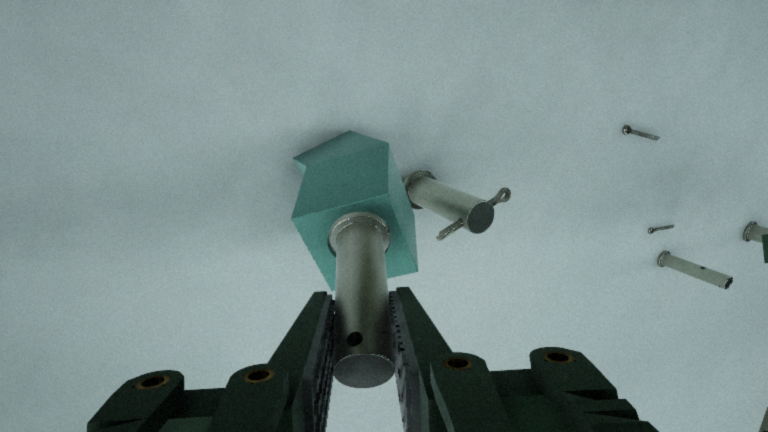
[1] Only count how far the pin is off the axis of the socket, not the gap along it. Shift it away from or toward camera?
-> Away

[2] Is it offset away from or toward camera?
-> Toward

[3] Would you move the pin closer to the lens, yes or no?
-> No

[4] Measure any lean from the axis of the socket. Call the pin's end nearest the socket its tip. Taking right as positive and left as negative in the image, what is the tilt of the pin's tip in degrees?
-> -4.5°

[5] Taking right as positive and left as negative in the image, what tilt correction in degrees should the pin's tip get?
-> 4.5°
